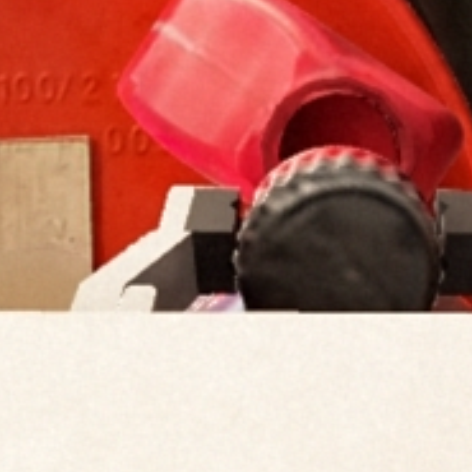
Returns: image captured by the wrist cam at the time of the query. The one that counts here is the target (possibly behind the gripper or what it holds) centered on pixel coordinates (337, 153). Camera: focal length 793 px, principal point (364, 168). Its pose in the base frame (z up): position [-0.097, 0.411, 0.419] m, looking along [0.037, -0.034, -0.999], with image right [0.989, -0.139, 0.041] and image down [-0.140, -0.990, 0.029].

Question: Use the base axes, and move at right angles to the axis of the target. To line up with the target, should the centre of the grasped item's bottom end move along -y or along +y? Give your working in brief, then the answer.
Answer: Move right ≈ -0.1 mm, along [0.99, -0.14, 0.00]
Move down in the image ≈ -20.3 mm, along [-0.14, -0.99, 0.00]
y: -0.1 × -0.14 + -20.3 × -0.99 = 20.1 mm
Answer: +y
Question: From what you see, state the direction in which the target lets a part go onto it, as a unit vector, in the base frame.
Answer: [0.00, 0.00, -1.00]
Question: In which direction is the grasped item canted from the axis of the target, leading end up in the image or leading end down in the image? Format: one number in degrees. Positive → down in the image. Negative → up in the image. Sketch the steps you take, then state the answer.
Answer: Leading end at (338, 242)
20 mm back along its center line: (339, 263)
If it were straight, that would be at (339, 254)
The difference has a component of 8.7 px down in the image
At about 4.85 px/mm, that's 8.7 / 4.85 = 1.8 mm
Its back end leans asin(1.8 / 20) = 5° that way, so its leading end points up in the image
Answer: -5
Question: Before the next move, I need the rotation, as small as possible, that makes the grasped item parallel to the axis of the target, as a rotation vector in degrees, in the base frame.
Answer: [-5, 1, 0]
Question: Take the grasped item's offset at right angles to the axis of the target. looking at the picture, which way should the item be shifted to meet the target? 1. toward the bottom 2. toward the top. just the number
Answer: 2
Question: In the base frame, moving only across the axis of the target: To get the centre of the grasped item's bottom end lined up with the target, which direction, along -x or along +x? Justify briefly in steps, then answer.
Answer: Move right ≈ -0.1 mm, along [0.99, -0.14, 0.00]
Move down in the image ≈ -20.3 mm, along [-0.14, -0.99, 0.00]
x: -0.1 × 0.99 + -20.3 × -0.14 = 2.7 mm
Answer: +x
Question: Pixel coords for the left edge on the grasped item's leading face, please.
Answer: (241, 243)
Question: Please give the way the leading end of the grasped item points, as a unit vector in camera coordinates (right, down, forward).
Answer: [-0.04, -0.12, 0.99]
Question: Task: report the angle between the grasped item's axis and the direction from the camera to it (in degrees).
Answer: 12°
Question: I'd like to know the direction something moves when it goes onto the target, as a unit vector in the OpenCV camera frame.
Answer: [-0.04, -0.03, 1.00]
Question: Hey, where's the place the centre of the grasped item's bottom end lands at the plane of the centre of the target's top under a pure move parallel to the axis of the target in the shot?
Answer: (337, 235)
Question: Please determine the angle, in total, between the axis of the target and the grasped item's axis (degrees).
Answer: 5°
